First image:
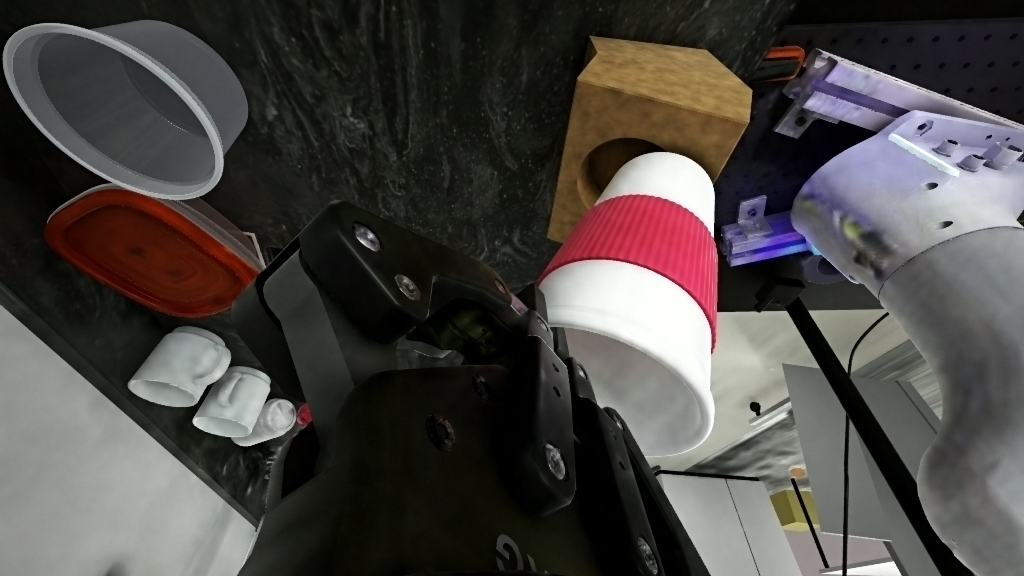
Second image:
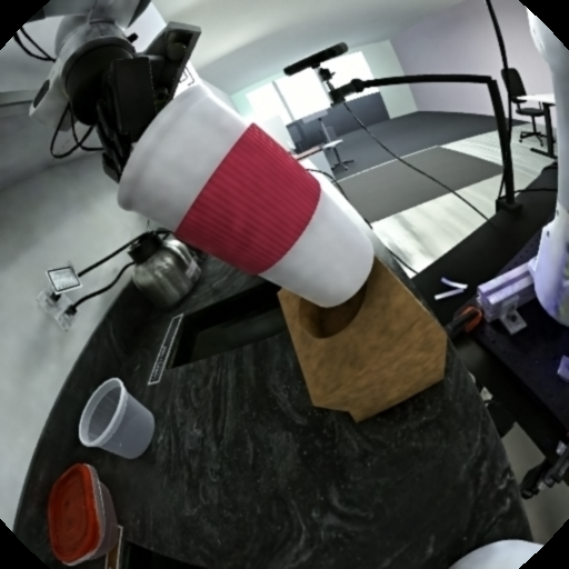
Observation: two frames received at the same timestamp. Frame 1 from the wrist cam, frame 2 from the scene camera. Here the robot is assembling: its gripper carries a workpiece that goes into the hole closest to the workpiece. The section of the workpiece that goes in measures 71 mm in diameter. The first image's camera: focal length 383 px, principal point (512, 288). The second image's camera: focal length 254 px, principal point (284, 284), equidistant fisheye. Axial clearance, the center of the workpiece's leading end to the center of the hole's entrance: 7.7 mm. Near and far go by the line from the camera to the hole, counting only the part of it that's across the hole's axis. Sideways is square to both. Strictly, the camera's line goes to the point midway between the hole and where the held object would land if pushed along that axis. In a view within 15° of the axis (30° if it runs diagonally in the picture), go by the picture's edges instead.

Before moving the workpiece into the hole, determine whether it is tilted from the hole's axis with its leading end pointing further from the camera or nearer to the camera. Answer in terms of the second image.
nearer

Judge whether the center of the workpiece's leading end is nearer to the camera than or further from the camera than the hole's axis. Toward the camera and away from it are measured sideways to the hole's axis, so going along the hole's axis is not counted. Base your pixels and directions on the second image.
nearer

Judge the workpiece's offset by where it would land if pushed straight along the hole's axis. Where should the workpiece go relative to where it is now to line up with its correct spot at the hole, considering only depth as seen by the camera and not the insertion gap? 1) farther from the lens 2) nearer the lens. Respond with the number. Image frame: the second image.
1

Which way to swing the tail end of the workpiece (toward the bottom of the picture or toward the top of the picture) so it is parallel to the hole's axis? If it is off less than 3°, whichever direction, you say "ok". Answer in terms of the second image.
ok
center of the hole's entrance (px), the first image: (627, 187)
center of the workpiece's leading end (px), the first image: (658, 198)
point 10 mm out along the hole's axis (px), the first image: (623, 195)
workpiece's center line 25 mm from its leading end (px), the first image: (651, 219)
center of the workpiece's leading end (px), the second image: (340, 269)
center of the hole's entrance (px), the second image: (329, 296)
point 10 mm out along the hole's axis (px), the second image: (321, 290)
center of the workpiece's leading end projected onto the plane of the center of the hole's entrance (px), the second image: (346, 274)
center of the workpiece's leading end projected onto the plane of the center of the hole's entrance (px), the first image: (660, 192)
